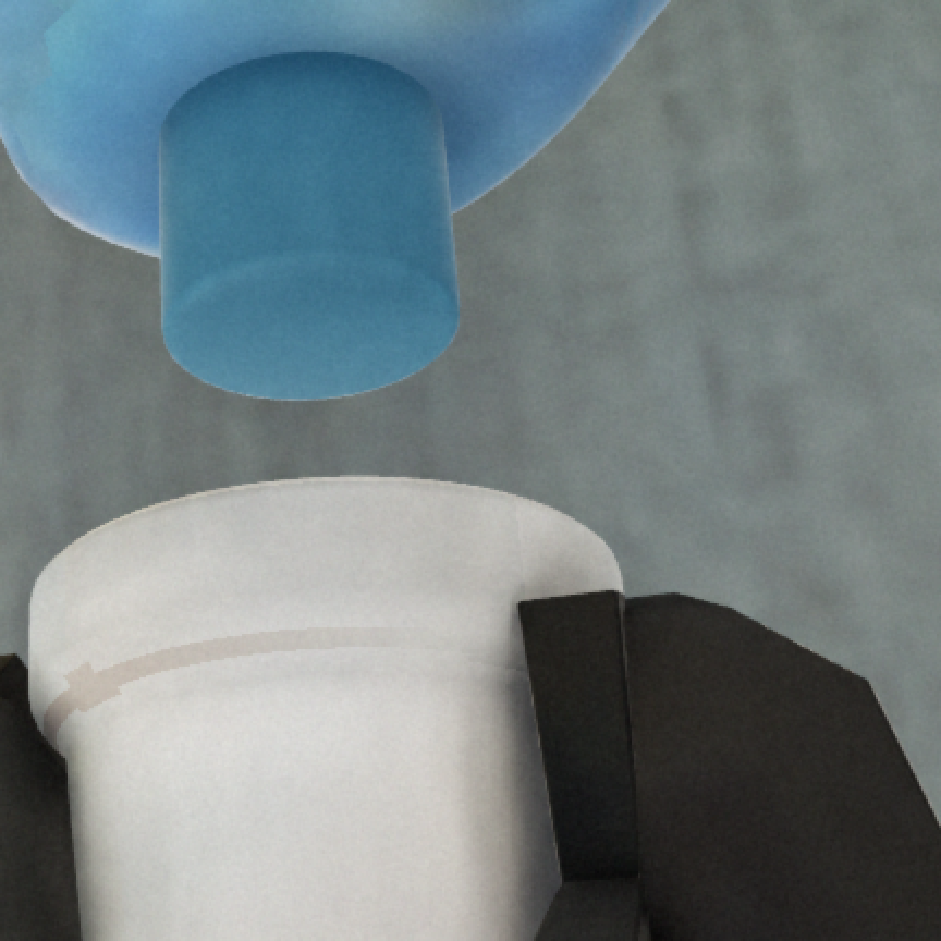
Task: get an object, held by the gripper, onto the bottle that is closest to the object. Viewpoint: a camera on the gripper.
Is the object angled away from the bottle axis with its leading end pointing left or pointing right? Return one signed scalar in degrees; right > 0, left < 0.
0
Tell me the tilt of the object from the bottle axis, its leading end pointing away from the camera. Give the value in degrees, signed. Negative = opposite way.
0
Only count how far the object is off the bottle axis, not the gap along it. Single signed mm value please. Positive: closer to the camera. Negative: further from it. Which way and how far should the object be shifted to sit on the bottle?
-10.1
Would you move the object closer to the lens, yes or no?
No
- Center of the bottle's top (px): (310, 336)
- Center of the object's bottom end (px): (320, 592)
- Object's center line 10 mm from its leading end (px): (334, 822)
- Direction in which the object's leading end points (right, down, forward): [-0.01, -0.91, 0.42]
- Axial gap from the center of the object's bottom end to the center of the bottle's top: 18.1 mm
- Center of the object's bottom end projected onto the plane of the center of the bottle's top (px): (303, 232)
